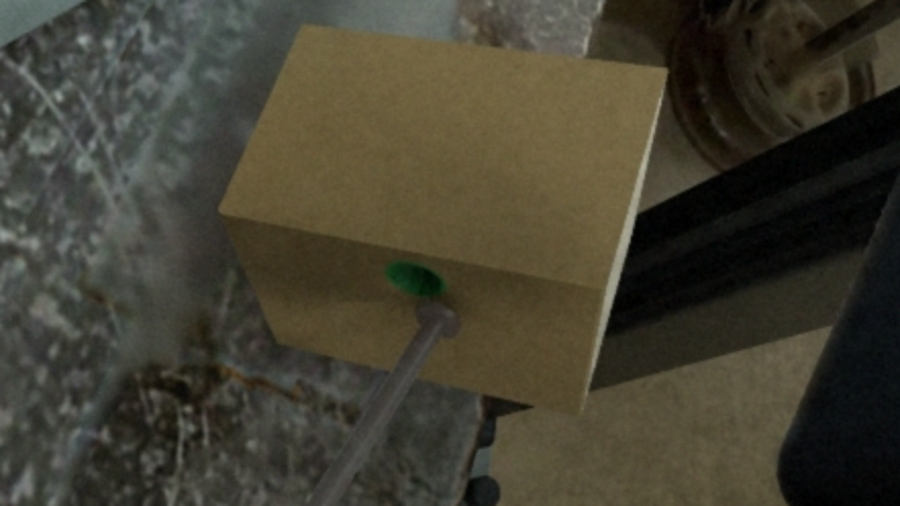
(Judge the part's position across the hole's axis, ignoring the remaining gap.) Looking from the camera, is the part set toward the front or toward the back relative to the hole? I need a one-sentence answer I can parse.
It is set toward the back.
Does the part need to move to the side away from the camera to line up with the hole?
No
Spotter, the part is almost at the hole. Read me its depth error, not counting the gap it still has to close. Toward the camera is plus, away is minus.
-4.6 mm
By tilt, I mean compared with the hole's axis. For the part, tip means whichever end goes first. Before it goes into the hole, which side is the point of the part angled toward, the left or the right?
It's angled toward the right.
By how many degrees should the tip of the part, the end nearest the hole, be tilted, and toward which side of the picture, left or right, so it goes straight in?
12° to the left
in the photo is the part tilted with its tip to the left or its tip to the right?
right
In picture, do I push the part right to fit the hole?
No
